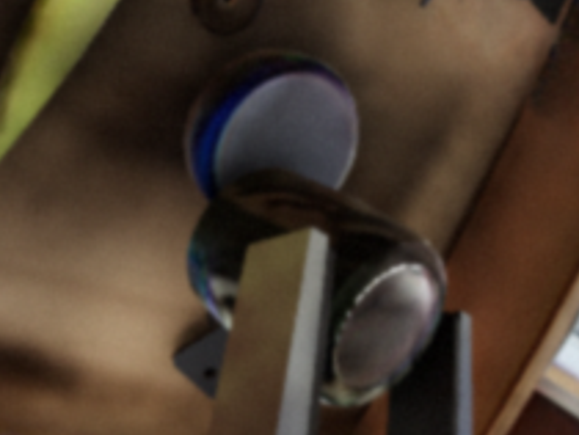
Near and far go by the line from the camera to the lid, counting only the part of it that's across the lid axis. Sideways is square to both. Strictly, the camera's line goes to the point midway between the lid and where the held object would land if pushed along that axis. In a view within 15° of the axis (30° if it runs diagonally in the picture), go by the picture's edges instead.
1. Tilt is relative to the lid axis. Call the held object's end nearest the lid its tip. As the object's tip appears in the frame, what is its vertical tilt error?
Tip tilted down

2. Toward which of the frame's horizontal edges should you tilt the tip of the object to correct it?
Toward the top edge

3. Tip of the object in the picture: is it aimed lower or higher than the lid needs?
lower

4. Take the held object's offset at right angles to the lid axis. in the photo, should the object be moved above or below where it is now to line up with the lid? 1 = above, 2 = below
1

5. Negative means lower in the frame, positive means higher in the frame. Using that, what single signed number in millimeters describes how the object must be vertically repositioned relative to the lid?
+23.3 mm
